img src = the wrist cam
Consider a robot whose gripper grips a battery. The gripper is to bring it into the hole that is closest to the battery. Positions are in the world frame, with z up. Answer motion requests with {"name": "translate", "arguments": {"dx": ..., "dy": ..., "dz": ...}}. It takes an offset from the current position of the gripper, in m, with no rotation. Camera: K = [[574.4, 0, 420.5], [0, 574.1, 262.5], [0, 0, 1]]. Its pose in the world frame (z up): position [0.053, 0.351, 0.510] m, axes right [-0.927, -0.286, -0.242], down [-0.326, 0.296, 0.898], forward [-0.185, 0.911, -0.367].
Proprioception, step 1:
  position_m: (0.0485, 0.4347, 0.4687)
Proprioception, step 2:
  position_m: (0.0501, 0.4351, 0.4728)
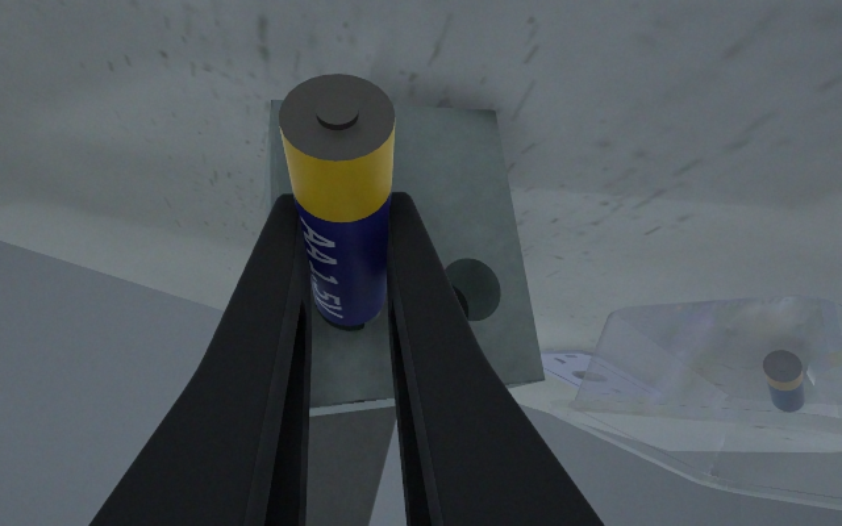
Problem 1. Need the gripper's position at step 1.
(0.0485, 0.4347, 0.4687)
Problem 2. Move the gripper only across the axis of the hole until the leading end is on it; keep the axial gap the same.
{"name": "translate", "arguments": {"dx": -0.0010, "dy": 0.0000, "dz": -0.0025}}
